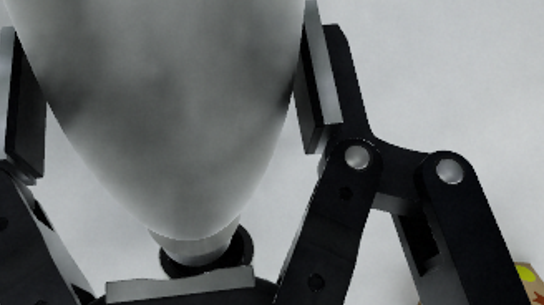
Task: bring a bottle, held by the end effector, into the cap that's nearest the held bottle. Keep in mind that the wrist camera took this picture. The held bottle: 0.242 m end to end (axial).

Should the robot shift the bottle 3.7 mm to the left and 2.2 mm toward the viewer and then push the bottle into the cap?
Not yet. That move goes the wrong way. Swing the bottle's tail end 20° away from the viewer, pivoting on its leading end. Move the bottle 3.7 mm to the right and 2.2 mm toward the viewer. Then push it straight in.
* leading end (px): [195, 229]
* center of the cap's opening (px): [206, 247]
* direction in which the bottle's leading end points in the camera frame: [0.05, 0.65, 0.76]
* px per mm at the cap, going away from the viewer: 1.7
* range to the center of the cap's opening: 24.9 cm
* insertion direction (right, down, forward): [0.09, 0.87, 0.49]
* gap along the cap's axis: 8.9 mm
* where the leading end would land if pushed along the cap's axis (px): [197, 244]
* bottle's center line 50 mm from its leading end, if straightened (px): [183, 136]
